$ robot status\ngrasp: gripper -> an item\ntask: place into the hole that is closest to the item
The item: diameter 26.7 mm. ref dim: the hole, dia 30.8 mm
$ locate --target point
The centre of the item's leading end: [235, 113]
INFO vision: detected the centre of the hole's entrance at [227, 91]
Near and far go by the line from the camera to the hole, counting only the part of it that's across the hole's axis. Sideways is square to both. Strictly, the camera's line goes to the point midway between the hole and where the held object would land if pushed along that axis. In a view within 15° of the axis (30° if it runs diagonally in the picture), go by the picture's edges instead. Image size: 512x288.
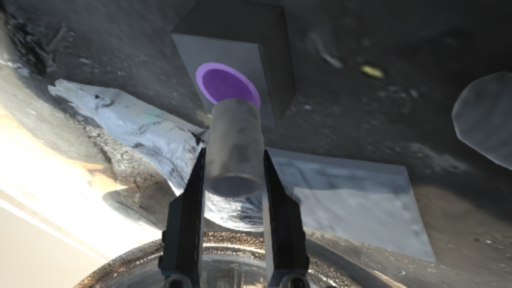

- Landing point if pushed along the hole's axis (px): [247, 94]
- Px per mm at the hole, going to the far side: 1.0
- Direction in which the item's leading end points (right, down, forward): [-0.01, -0.85, 0.52]
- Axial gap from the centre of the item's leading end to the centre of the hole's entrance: 13.0 mm
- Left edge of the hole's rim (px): [202, 74]
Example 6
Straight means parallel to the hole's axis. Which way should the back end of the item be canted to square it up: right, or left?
It should be canted left.
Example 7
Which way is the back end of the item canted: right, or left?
It's canted right.
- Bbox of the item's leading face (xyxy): [211, 98, 259, 126]
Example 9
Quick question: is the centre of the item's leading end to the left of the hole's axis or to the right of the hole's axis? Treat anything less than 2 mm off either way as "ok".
Right
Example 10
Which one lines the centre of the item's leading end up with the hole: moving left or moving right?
Left
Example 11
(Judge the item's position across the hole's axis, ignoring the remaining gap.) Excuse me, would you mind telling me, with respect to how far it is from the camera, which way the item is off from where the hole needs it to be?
Too near the camera
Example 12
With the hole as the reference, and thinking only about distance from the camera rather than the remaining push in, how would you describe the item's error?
Closer to the camera than the target
